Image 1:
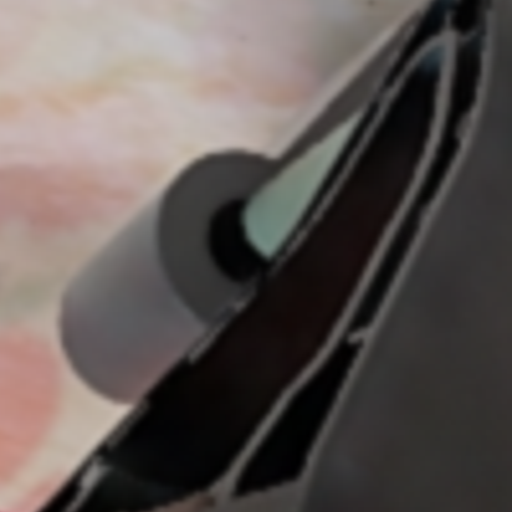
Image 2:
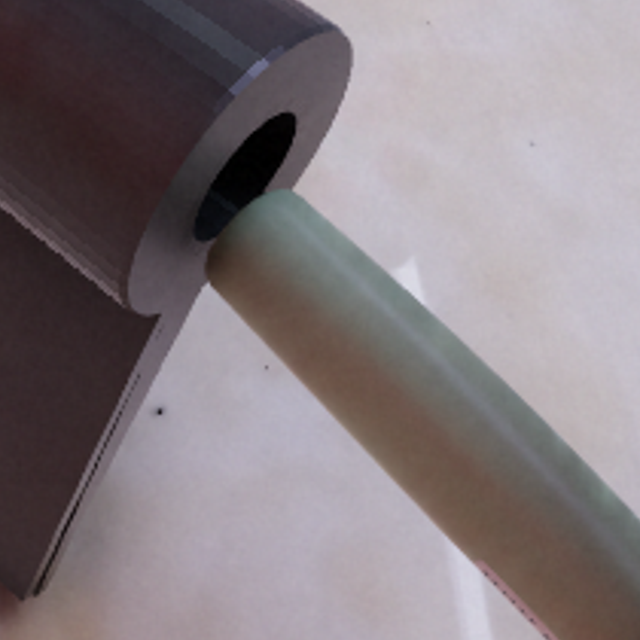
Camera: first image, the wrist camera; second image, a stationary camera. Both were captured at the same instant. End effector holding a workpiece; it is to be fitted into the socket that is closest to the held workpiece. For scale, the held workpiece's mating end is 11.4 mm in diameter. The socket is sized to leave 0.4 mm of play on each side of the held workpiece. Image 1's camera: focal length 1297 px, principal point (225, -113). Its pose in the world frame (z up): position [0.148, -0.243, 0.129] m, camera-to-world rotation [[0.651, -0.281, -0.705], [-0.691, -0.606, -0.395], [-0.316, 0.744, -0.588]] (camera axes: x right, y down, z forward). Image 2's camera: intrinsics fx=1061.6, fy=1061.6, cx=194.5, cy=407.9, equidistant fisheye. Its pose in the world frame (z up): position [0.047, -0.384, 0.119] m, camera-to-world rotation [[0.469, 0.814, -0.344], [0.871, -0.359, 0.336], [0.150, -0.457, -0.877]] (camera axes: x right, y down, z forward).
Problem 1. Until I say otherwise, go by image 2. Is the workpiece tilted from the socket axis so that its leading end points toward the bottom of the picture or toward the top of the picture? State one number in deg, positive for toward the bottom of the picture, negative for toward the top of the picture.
-6
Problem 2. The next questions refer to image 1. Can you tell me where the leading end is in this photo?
(270, 227)
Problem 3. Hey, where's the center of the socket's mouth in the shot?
(247, 241)
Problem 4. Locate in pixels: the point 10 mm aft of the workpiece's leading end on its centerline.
(305, 204)
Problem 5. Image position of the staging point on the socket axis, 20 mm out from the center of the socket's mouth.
(305, 200)
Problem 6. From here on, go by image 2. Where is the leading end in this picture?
(240, 226)
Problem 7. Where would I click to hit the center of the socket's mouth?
(246, 177)
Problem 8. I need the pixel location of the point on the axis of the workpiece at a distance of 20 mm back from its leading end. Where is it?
(427, 409)
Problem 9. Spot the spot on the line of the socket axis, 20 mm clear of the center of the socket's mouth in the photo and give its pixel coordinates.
(455, 339)
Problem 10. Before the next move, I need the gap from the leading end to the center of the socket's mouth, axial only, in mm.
1.7
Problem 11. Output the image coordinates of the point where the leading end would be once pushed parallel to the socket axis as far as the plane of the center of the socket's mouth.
(223, 213)
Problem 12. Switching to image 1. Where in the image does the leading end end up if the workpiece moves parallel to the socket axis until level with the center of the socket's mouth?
(266, 230)
